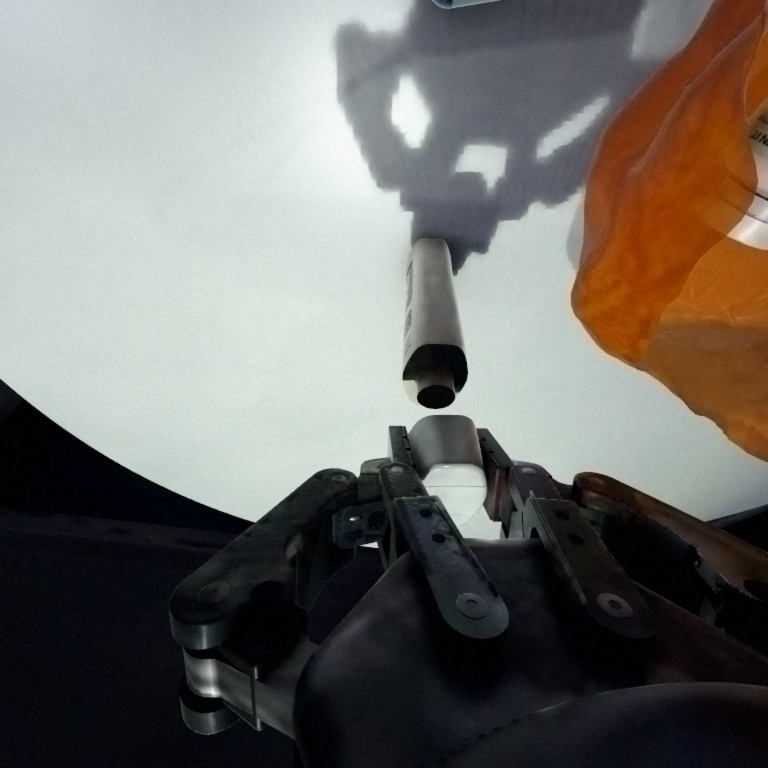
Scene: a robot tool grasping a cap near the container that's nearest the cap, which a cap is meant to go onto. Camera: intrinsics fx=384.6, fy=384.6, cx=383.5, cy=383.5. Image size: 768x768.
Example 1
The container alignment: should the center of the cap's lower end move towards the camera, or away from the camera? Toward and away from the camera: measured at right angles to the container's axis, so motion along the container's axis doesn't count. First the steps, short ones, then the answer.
Leading end at (439, 451), container at (436, 397)
Gap along the axis ≈ 30.6 mm
Pushed straight on, it lands at (435, 394)
Its miss has a component of 3.5 px towards the camera
Scale that way ≈ 1.33 px/mm
Offset = 3.5 / 1.33 = 2.6 mm
Answer: away
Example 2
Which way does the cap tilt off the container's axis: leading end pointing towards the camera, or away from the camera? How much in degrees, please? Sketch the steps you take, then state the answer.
If it were straight, the cap would be seen about 59° from end-on
It's seen about 54° from end-on
Its tail end leans 59 - 54 = 5° towards the camera, so its leading end points away from the camera
Answer: 5° away
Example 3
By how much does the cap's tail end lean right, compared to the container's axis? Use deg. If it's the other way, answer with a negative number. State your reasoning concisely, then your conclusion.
Leading end at (439, 451)
20 mm back along its center line: (446, 494)
If it were straight, that would be at (442, 496)
The difference has a component of 4.0 px right
At about 2.65 px/mm, that's 4.0 / 2.65 = 1.5 mm
Its tail end leans asin(1.5 / 20) = 4° that way, so its leading end points left
Answer: 4
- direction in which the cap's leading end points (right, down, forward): [-0.03, -0.69, 0.72]
